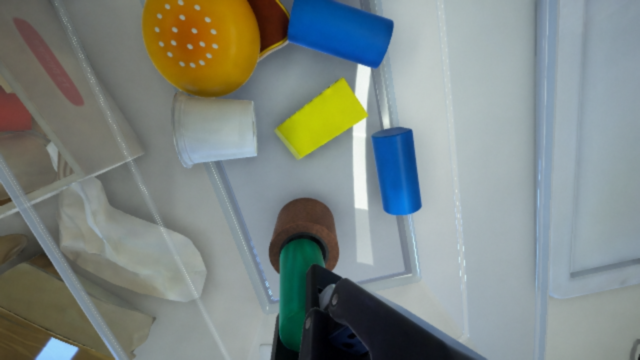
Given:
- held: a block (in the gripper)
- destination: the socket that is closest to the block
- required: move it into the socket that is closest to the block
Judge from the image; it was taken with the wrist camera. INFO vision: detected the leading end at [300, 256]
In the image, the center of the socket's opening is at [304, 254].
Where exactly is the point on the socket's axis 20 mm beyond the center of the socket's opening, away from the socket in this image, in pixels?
[303, 272]
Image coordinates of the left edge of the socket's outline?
[281, 253]
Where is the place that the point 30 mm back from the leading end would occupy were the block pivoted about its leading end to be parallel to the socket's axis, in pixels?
[298, 286]
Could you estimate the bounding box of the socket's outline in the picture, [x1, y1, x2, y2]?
[282, 234, 326, 273]
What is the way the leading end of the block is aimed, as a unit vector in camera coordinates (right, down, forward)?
[-0.12, -0.33, 0.94]
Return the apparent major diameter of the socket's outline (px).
44 px
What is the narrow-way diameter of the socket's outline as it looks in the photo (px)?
38 px
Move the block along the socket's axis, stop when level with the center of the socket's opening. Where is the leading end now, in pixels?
[301, 254]
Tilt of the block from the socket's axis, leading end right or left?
Left
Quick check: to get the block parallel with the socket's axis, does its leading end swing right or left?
Right
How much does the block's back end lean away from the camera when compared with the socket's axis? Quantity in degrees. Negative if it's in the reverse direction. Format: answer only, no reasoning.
1
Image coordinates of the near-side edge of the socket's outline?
[305, 234]
